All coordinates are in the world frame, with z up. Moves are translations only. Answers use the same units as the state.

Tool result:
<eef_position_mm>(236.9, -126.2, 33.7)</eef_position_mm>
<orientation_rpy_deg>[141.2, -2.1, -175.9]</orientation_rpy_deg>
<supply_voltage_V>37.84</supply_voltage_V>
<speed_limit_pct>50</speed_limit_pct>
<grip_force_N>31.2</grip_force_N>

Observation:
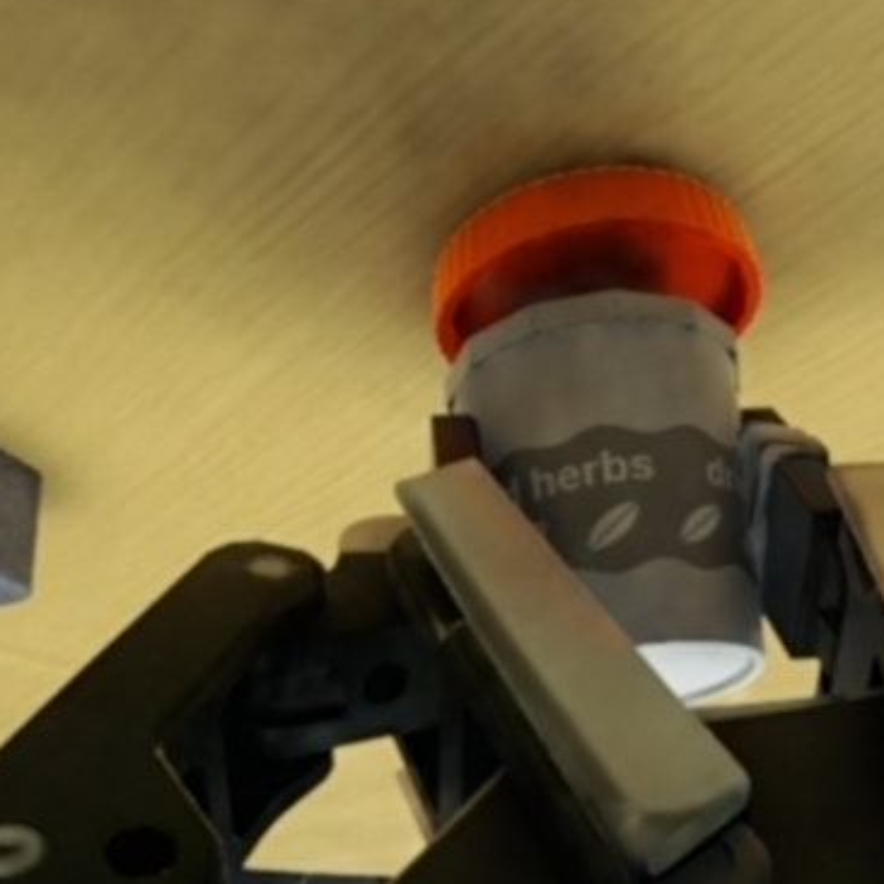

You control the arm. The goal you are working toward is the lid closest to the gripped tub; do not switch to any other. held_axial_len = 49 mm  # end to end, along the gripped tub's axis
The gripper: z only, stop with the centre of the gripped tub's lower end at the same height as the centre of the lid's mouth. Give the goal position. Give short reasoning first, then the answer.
Now at (236.9, -126.2, 33.7)
Move by (0.0, 0.0, -7.6)
x: 236.9 + 0.0 = 236.9
y: -126.2 + 0.0 = -126.2
z: 33.7 - 7.6 = 26.1
Answer: (236.9, -126.2, 26.1)
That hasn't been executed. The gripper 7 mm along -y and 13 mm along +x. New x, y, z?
(249.9, -133.2, 33.7)
